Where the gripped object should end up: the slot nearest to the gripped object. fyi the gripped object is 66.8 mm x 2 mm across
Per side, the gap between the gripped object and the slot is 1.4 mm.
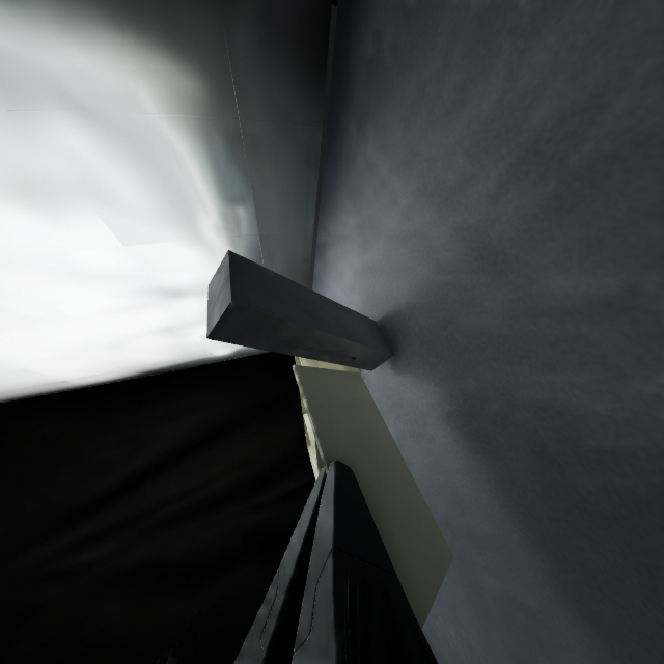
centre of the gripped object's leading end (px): (330, 369)
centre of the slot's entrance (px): (324, 352)
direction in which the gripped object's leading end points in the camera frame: [-0.37, -0.75, 0.55]
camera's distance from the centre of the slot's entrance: 15.2 cm
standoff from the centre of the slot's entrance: 11.5 mm
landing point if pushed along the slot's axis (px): (326, 356)

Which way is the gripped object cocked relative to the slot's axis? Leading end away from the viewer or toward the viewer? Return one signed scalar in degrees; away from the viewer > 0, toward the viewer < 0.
-1

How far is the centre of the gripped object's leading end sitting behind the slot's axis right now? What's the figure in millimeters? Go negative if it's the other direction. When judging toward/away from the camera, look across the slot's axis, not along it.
6.3

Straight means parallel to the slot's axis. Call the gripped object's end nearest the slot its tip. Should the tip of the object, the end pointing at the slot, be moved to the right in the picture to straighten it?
Yes

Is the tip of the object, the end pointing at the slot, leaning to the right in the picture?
No
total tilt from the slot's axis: 4°
